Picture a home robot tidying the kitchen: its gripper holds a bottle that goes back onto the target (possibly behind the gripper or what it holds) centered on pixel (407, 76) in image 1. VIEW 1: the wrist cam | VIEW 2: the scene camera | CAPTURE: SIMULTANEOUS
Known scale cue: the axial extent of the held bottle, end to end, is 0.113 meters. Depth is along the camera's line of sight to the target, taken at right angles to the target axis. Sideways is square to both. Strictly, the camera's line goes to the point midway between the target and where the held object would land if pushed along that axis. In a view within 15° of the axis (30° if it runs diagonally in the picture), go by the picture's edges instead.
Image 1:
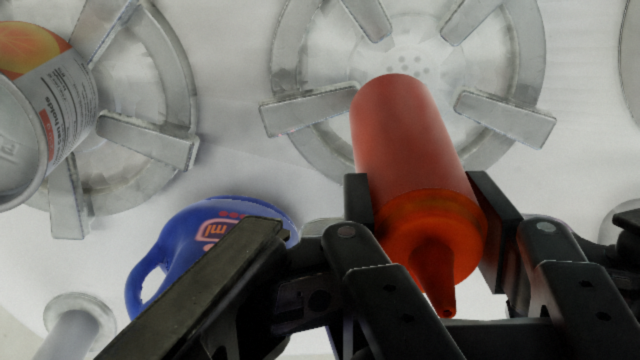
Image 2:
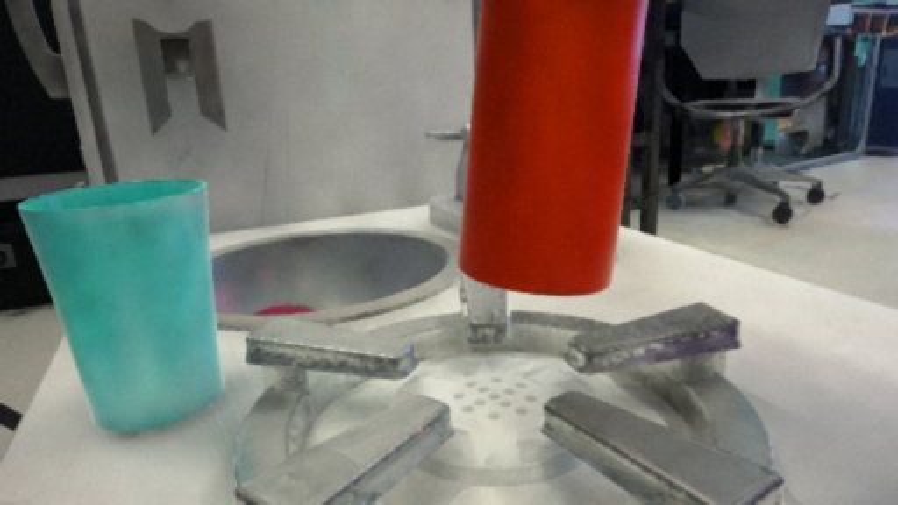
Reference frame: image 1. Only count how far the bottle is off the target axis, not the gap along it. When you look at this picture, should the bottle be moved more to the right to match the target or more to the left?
right
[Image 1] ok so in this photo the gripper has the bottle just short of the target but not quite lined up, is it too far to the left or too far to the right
too far to the left
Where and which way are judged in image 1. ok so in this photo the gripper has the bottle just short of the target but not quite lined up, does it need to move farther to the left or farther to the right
farther to the right
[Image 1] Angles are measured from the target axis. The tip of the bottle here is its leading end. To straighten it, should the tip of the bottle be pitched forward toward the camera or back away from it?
The tip should be pitched back away from the camera.
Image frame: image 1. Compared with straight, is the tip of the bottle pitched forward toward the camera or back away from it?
The tip is pitched forward toward the camera.
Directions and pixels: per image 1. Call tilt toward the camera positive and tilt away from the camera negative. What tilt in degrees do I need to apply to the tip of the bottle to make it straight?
-8°
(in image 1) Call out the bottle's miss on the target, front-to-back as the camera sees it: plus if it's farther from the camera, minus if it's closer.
+1 mm
